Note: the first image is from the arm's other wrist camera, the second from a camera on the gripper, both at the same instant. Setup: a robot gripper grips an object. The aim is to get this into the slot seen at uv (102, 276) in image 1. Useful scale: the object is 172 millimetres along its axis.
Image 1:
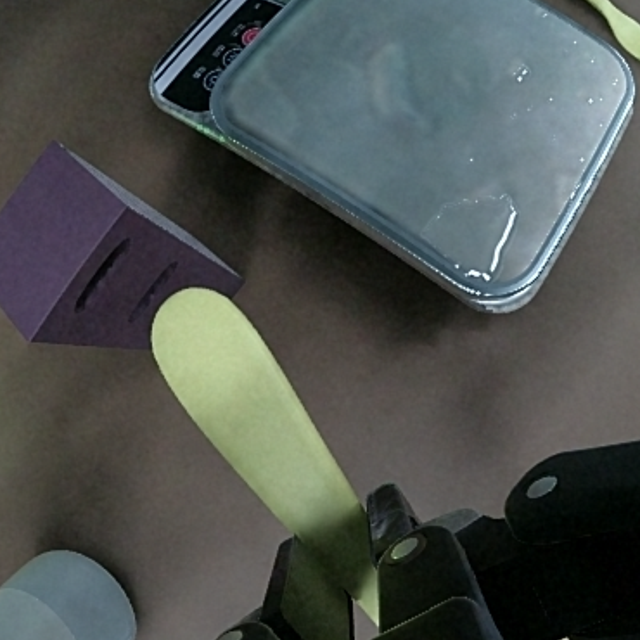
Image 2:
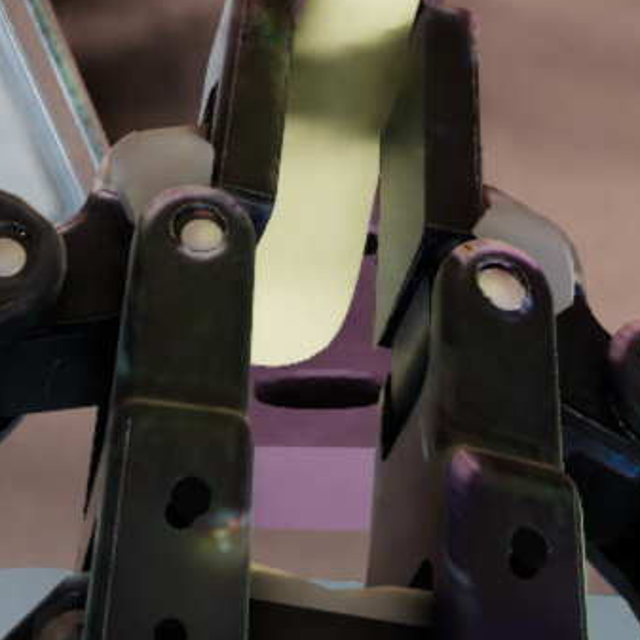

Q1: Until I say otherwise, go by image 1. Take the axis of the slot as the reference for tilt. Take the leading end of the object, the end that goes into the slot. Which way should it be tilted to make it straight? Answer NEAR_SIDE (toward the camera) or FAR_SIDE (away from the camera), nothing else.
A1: FAR_SIDE
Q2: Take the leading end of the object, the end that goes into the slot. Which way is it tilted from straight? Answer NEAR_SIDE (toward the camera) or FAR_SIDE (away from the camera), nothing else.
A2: NEAR_SIDE
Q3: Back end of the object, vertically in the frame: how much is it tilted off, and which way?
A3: 14°, down
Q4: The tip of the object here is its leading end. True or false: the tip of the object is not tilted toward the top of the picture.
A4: False
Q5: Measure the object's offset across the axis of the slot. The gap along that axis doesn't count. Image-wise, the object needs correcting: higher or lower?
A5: Lower
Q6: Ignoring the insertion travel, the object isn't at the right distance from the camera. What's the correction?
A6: Move it farther from the camera.
